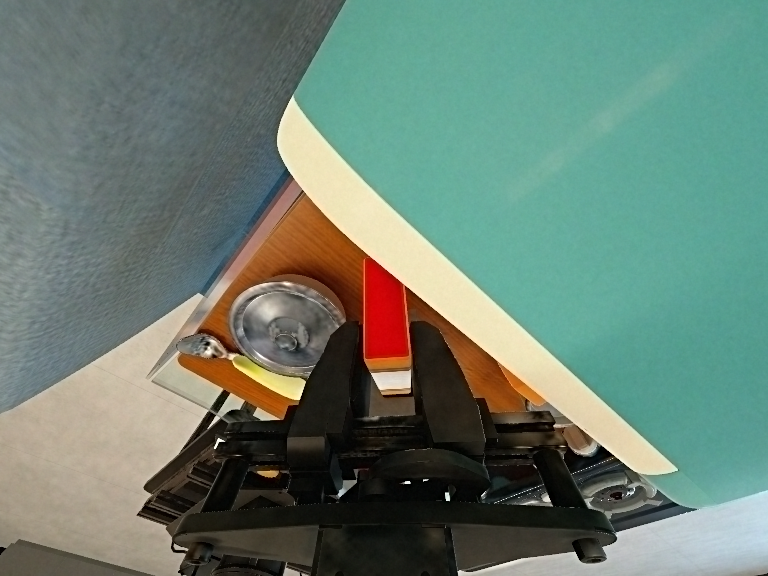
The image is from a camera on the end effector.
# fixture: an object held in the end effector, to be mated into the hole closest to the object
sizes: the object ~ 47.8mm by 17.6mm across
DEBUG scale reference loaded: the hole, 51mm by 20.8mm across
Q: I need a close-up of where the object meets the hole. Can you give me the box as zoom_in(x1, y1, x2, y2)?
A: zoom_in(300, 240, 480, 420)
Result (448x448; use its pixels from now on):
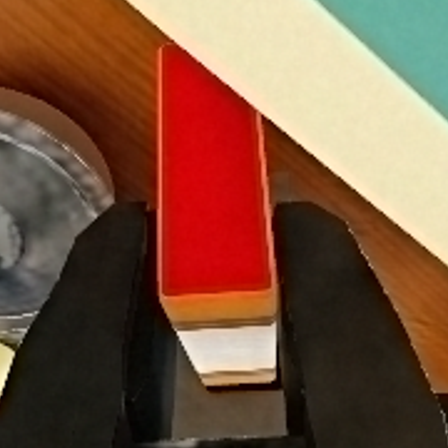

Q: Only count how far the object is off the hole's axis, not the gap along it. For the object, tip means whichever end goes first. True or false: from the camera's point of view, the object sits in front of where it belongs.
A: True

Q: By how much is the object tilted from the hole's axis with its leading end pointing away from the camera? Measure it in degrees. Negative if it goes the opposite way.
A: -1

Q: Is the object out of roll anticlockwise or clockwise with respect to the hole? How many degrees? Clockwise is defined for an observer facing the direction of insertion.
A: 1 deg anticlockwise
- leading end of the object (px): (233, 286)
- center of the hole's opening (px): (241, 292)
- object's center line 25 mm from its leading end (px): (227, 253)
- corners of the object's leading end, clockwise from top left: (197, 203), (260, 199), (276, 382), (202, 386)
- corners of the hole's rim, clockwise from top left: (202, 208), (272, 204), (287, 389), (205, 392)
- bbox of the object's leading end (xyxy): [197, 199, 276, 386]
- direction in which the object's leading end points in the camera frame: [0.08, 0.52, 0.85]
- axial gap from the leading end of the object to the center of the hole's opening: 12 mm
